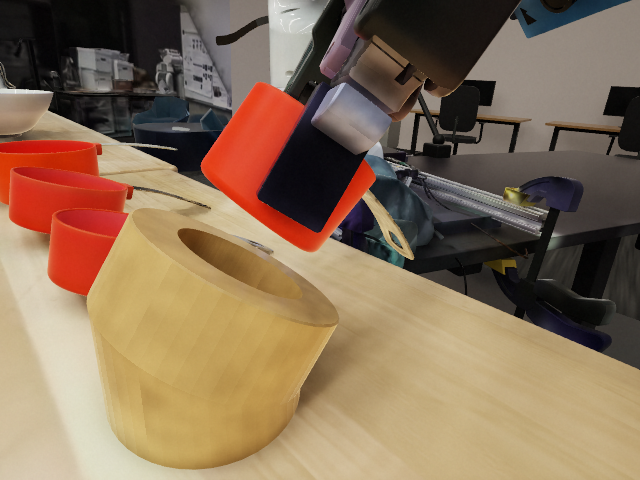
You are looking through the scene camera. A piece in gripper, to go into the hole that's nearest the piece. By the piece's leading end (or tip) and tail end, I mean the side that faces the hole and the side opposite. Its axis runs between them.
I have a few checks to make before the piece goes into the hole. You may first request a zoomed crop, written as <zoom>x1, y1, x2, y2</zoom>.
<zoom>60, 50, 400, 390</zoom>
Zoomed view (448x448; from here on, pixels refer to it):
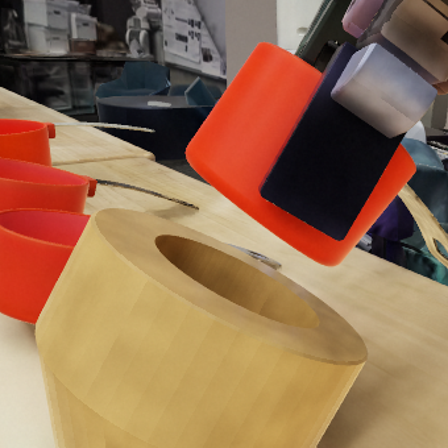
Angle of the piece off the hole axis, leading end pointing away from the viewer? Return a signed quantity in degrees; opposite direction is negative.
-1
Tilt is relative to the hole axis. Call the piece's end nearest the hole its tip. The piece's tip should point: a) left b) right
b
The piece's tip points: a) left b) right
a
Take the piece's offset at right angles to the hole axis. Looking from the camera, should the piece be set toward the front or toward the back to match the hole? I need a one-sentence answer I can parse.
It should be set toward the back.
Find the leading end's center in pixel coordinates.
(259, 214)
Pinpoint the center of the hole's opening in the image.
(240, 279)
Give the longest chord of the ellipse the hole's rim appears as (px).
185 px
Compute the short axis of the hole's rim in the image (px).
41 px
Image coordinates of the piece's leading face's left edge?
(183, 157)
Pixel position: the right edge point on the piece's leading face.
(331, 269)
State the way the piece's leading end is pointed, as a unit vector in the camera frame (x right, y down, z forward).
[-0.61, 0.79, 0.03]
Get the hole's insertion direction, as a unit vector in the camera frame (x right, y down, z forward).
[-0.49, 0.87, 0.08]
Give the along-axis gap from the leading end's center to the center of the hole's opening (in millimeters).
20.2 mm
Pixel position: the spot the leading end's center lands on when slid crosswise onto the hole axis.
(273, 219)
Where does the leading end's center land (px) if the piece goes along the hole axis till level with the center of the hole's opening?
(224, 278)
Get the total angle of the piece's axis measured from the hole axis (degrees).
9 degrees
